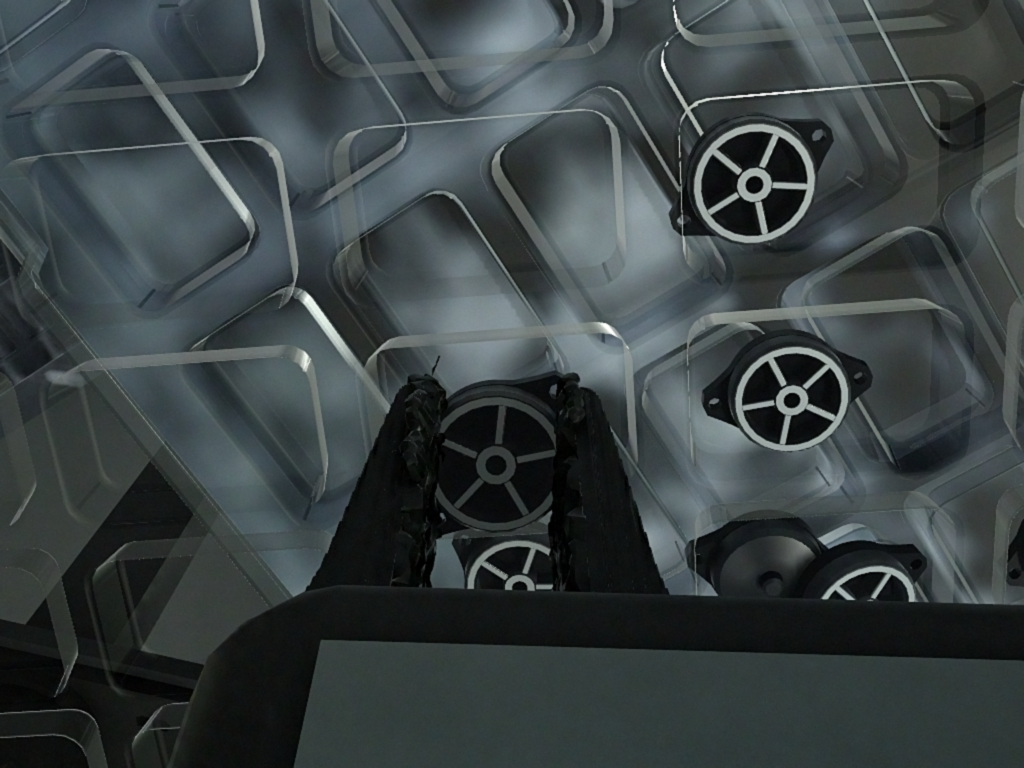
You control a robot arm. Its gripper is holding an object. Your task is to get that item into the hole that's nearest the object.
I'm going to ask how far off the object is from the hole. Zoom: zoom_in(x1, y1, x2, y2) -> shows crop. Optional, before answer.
zoom_in(280, 70, 770, 560)
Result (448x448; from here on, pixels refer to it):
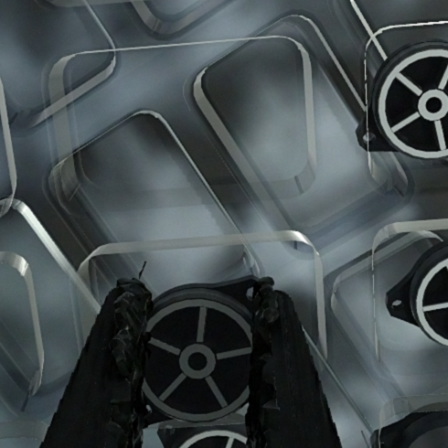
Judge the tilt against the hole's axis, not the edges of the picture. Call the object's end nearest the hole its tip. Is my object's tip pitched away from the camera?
Yes.
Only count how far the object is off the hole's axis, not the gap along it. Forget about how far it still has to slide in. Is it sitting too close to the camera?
Yes
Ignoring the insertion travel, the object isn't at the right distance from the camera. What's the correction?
Move it farther from the camera.
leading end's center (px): x=198, y=348
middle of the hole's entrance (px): x=202, y=321
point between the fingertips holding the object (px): x=200, y=305
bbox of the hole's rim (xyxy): [69, 238, 330, 400]
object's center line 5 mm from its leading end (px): x=197, y=358
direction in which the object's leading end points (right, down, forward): [0.02, -0.22, 0.98]
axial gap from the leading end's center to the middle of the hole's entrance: 2.8 cm
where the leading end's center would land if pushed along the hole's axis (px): x=205, y=279
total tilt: 8 degrees
